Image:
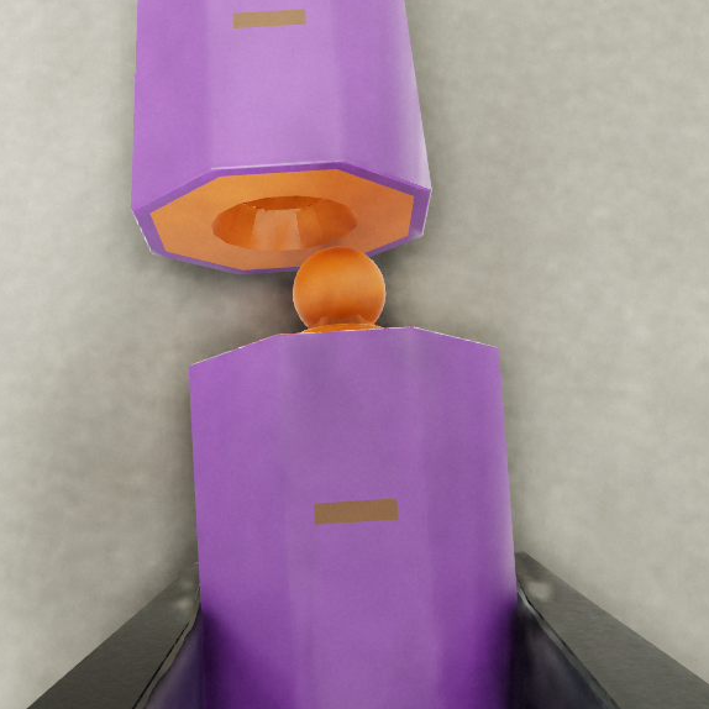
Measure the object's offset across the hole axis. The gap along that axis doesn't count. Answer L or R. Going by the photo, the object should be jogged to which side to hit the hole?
L

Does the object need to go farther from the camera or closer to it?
Closer to the camera, by 2.1 mm.
